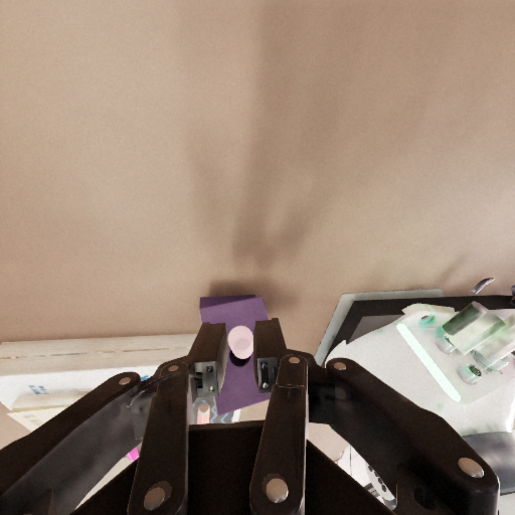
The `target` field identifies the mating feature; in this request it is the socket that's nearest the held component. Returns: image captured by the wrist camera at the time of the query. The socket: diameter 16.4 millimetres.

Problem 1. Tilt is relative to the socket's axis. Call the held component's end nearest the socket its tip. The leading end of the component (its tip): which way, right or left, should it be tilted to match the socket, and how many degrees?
Left, 12°
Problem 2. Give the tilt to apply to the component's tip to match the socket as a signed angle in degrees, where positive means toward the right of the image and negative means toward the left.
-12°
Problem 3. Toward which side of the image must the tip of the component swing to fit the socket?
Left
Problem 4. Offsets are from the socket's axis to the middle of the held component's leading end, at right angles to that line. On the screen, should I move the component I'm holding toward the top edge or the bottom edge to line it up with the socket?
bottom
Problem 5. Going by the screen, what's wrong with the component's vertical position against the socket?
It's high
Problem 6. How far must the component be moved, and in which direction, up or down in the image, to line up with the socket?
3.1 mm down
